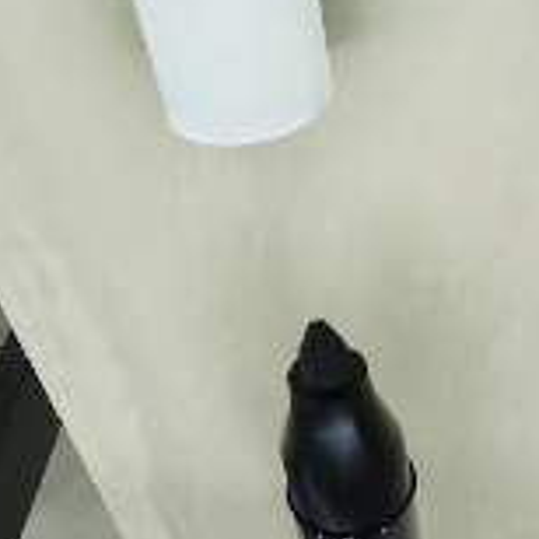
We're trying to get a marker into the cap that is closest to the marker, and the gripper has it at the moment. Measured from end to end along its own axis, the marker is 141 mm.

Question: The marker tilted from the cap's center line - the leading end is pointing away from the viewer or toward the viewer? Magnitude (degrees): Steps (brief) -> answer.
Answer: Leading end at (316, 322)
20 mm back along its center line: (346, 462)
If it were straight, that would be at (342, 451)
The difference has a component of 12.3 px toward the viewer
At about 7.44 px/mm, that's 12.3 / 7.44 = 1.7 mm
Its rear end leans asin(1.7 / 20) = 5° that way, so its leading end points away from the viewer
Answer: Away, 5°
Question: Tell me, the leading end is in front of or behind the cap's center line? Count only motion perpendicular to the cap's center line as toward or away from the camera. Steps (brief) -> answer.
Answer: Leading end at (316, 322), cap at (249, 99)
Gap along the axis ≈ 18.4 mm
Pushed straight in, it lands at (283, 155)
Its miss has a component of 61.9 px toward the viewer
Scale that way ≈ 6.22 px/mm
Offset = 61.9 / 6.22 = 10.0 mm
Answer: In front
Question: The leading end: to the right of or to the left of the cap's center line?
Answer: Right
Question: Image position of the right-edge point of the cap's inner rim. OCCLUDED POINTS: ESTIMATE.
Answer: (329, 82)
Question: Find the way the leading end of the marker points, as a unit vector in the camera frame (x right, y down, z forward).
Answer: [-0.15, -0.77, -0.62]
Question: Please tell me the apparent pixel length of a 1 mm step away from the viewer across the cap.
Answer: 5.6
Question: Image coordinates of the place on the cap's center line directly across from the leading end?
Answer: (285, 260)
